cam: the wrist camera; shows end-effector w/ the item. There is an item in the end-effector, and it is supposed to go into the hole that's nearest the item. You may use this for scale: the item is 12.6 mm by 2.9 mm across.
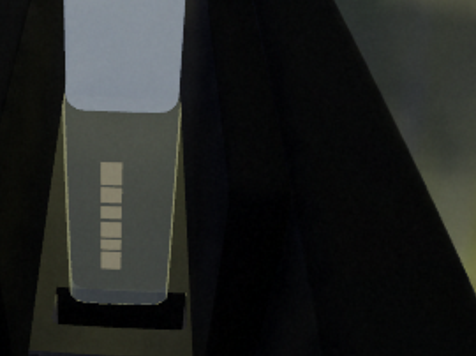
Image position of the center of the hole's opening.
(120, 308)

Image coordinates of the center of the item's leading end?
(118, 297)

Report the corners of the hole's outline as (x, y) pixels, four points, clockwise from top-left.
(56, 286), (185, 293), (188, 330), (50, 323)

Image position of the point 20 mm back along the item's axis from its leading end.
(120, 188)

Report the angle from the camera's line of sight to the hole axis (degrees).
50

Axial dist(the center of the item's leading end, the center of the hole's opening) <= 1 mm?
Yes

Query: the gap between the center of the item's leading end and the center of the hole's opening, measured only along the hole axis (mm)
1

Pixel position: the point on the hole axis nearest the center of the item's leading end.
(120, 304)

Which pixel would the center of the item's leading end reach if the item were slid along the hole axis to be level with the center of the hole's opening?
(118, 301)

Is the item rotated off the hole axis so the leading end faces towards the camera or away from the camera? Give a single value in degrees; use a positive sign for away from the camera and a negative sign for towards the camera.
11

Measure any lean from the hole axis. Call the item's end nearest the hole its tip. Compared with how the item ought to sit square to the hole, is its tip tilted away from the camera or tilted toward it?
Away from the camera

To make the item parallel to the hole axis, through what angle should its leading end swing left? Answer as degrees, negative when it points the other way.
1

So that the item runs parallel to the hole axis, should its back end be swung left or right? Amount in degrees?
1° right

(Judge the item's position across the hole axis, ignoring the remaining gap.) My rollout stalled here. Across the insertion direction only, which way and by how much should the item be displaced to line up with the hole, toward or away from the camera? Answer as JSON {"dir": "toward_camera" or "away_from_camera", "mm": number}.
{"dir": "toward_camera", "mm": 2}

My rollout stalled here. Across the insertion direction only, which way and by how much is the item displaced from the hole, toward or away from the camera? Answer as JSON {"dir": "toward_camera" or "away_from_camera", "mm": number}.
{"dir": "away_from_camera", "mm": 2}

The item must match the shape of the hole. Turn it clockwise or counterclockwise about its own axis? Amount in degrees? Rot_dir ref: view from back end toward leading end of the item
1° clockwise

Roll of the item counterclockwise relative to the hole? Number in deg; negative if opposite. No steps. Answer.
1
